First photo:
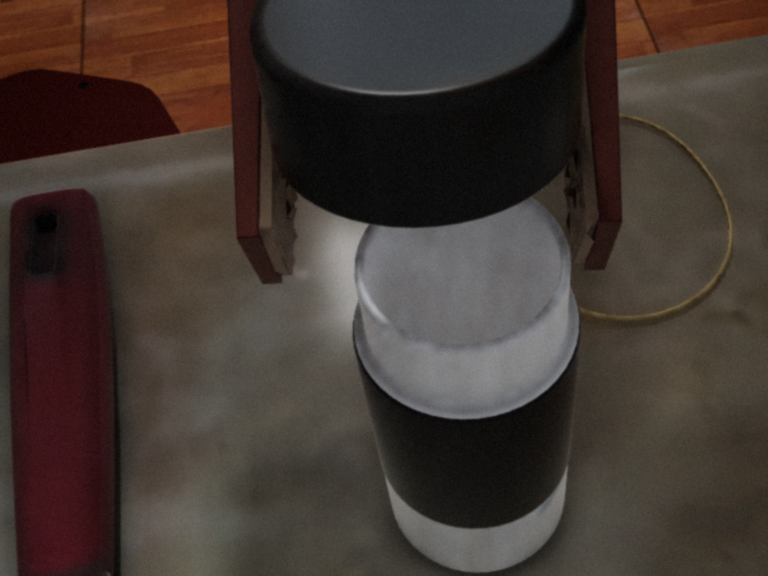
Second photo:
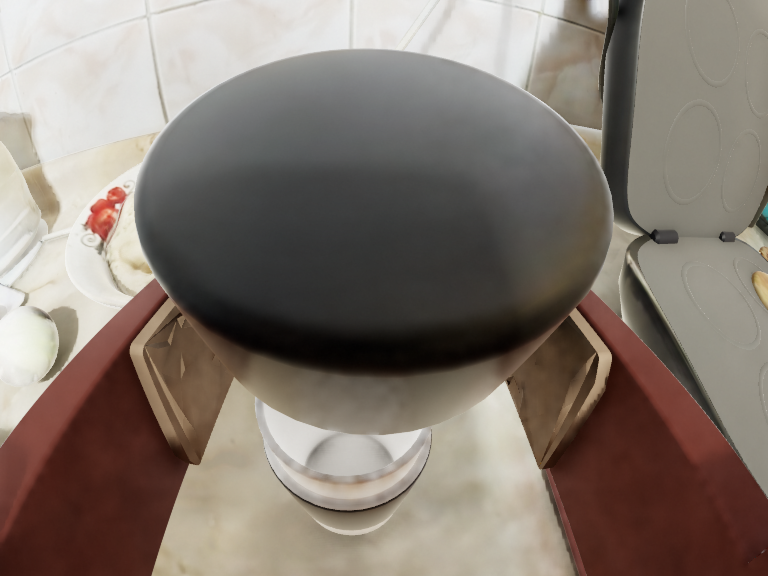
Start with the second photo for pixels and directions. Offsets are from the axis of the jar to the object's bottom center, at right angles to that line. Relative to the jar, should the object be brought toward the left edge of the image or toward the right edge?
It should be brought toward the left edge.
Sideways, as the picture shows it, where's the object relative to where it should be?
Too far right
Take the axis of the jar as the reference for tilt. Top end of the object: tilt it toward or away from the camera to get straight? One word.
away
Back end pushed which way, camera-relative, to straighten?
Away from the camera.
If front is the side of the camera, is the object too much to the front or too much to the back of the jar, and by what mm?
Too much to the back, 1.4 mm.
